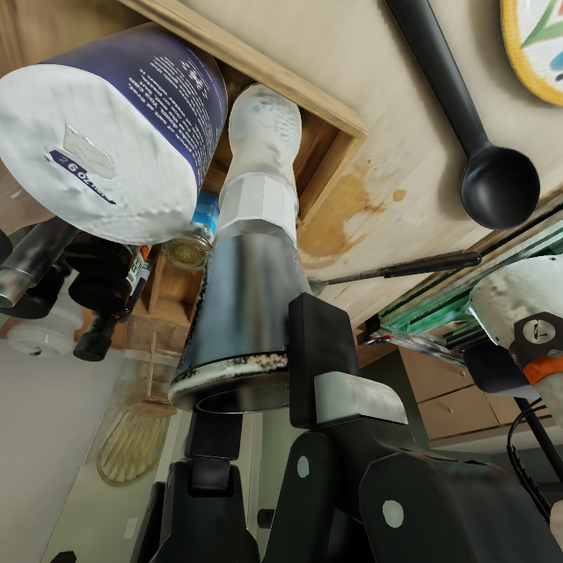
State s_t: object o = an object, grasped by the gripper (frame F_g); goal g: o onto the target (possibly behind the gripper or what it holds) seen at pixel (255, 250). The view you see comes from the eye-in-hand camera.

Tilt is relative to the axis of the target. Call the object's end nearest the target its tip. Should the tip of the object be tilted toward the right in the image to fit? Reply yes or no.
yes
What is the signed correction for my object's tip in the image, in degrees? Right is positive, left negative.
7°
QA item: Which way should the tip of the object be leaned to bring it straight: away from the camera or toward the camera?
The tip should be leaned 4° away from the camera.
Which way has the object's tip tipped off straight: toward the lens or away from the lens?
Toward the lens, by 4°.
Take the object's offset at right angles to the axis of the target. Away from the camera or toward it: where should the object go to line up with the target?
Toward it
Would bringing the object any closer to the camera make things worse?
No
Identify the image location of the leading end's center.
[253, 267]
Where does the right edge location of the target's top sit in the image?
[296, 254]
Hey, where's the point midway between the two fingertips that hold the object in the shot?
[264, 331]
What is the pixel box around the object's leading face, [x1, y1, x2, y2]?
[204, 233, 300, 293]
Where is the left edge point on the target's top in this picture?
[212, 246]
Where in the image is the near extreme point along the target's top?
[258, 216]
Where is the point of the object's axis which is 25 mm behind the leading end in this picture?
[256, 311]
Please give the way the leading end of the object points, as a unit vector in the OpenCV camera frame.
[-0.11, -0.82, 0.57]
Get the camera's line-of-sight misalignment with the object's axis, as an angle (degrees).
52
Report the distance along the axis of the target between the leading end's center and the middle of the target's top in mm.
5.3 mm
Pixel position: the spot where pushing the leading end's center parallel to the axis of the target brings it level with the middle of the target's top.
[254, 260]
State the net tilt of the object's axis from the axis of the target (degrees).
8
